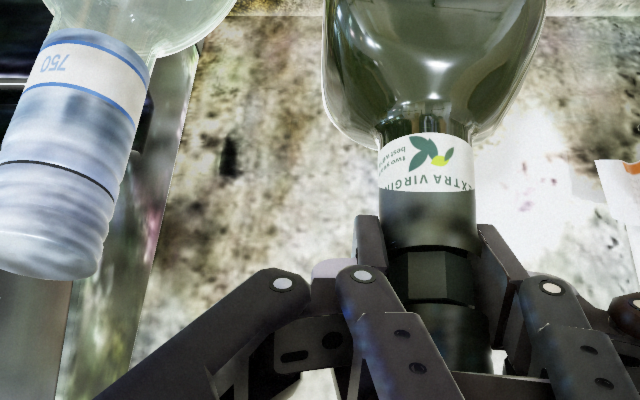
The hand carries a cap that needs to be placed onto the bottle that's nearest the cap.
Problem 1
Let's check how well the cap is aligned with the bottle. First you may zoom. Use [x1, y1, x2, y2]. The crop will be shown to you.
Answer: [340, 180, 530, 370]
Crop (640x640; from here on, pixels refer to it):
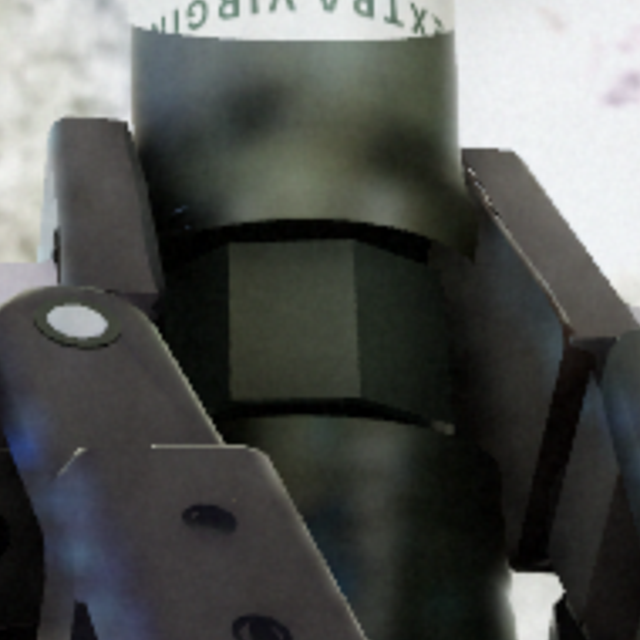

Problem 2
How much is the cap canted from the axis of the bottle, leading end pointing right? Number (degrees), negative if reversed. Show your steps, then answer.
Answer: Leading end at [303, 475]
10 mm back along its center line: [308, 599]
If it were straight, that would be at [307, 599]
The difference has a component of 0.7 px right
At about 12.93 px/mm, that's 0.7 / 12.93 = 0.1 mm
Its back end leans asin(0.1 / 10) = 1° that way, so its leading end points left
=> -1

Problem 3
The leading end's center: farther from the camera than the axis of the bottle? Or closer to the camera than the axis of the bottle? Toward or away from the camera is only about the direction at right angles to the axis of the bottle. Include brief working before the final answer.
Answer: Leading end at [303, 475], bottle at [304, 445]
Gap along the axis ≈ 3.4 mm
Pushed straight on, it lands at [301, 434]
Its miss has a component of 11.6 px closer to the camera
Scale that way ≈ 3.72 px/mm
Offset = 11.6 / 3.72 = 3.1 mm
=> closer

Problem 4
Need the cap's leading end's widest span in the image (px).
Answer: 391

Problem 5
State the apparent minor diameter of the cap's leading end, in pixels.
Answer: 110

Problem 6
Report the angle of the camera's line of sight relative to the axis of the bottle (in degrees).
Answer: 73

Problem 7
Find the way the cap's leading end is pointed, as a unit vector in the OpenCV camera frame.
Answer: [0.06, -0.88, 0.48]

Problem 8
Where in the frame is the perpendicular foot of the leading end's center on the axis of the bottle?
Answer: [305, 486]

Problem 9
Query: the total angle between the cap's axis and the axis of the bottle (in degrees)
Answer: 0
